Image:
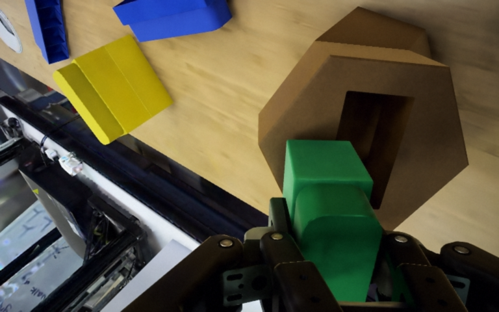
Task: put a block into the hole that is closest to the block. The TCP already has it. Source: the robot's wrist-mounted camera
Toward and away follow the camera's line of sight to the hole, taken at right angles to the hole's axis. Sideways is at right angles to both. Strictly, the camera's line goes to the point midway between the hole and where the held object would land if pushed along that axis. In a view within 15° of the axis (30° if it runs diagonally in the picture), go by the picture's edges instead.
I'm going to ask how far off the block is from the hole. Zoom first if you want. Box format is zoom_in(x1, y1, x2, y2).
zoom_in(150, 42, 420, 312)
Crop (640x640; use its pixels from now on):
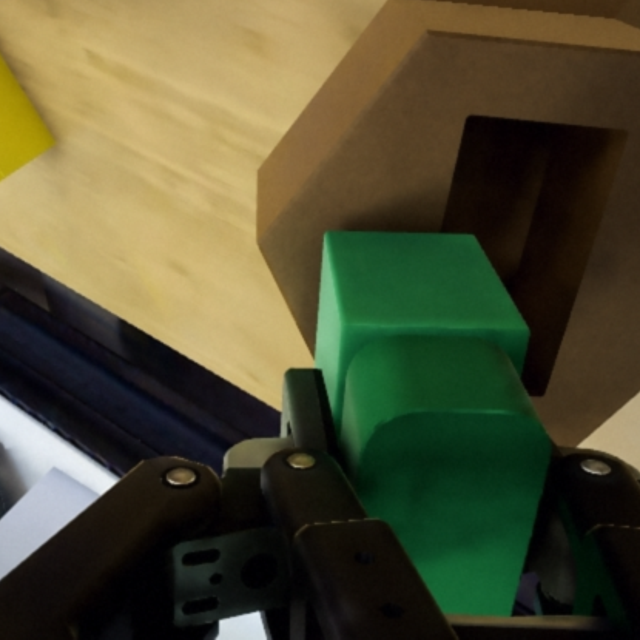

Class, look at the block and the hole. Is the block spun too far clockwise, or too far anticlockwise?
anticlockwise

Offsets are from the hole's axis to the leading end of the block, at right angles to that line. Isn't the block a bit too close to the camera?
No

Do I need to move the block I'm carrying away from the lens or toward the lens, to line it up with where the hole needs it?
I need to move it toward the lens.

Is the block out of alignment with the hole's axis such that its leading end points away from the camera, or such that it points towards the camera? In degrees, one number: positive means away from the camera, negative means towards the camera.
-1

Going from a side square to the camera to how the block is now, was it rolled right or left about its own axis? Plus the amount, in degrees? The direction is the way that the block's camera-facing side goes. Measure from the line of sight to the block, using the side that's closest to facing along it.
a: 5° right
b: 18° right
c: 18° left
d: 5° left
b

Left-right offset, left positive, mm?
32.1 mm
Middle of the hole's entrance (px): [508, 267]
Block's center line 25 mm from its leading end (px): [402, 430]
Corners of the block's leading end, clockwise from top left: [324, 230], [475, 234], [435, 470], [306, 467]
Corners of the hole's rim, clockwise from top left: [466, 114], [630, 130], [543, 397], [405, 384]
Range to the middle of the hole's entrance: 18.0 cm
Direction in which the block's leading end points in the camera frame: [0.02, -0.45, 0.89]
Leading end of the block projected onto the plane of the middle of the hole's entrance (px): [382, 353]
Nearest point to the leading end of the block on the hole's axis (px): [512, 273]
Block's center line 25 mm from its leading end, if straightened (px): [402, 429]
